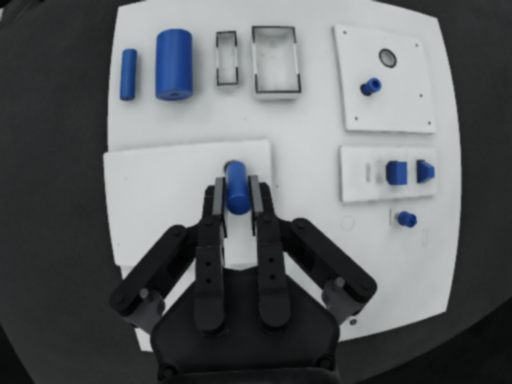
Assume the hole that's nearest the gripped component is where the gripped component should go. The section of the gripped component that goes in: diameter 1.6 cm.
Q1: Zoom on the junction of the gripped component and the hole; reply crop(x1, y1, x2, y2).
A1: crop(180, 130, 280, 230)
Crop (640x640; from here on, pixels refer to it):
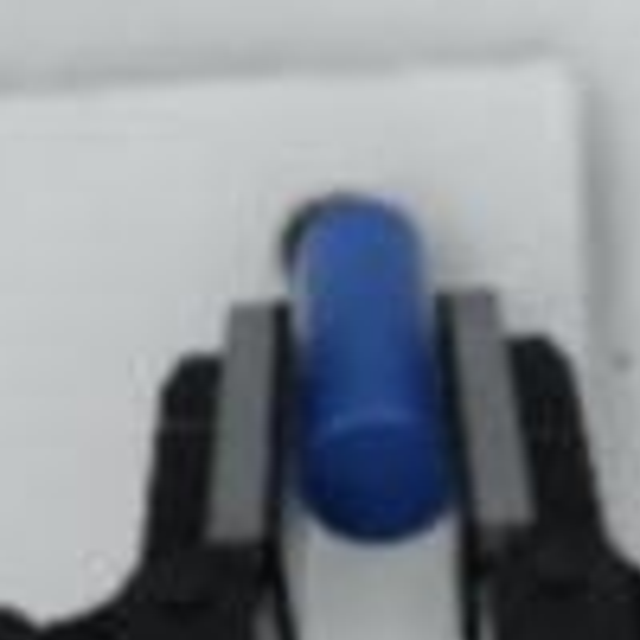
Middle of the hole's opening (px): (339, 254)
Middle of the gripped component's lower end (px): (361, 256)
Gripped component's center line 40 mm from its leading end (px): (373, 428)
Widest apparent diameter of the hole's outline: 131 px
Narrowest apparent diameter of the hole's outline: 129 px
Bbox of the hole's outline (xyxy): [275, 189, 405, 318]
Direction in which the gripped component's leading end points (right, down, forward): [-0.09, -0.52, 0.85]
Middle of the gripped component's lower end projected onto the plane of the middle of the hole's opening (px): (363, 256)
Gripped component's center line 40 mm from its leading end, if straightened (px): (352, 256)
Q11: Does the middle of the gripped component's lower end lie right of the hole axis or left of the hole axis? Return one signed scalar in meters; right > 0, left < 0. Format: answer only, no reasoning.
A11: 0.0030
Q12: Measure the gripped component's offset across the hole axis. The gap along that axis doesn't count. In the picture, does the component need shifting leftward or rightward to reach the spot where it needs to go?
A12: It needs shifting leftward.
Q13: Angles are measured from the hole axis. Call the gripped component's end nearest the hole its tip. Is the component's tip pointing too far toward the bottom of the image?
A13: No
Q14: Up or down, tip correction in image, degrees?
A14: Down 27°
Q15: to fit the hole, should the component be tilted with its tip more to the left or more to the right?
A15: right
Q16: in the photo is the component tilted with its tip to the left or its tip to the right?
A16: left
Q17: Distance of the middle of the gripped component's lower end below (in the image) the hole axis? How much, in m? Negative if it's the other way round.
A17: 0.0003
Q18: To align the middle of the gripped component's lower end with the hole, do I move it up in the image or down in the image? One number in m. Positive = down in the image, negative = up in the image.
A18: -0.0003
